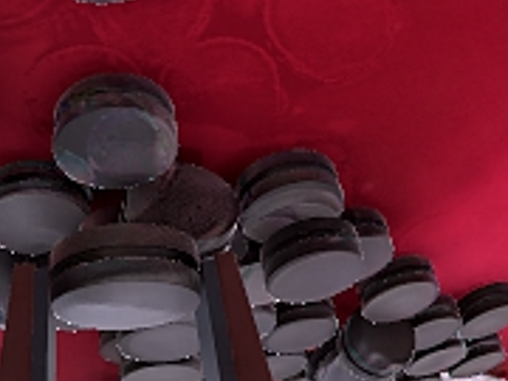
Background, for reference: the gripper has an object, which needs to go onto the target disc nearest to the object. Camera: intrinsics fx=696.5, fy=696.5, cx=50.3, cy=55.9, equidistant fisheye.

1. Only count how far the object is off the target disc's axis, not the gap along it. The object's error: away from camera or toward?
Toward the camera.

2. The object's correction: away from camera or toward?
Away from the camera.

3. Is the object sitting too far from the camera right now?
No

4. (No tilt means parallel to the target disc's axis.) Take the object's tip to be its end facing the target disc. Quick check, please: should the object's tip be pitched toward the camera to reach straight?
No

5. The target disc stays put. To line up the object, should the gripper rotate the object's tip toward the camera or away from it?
Rotate the tip 9° away from the camera.
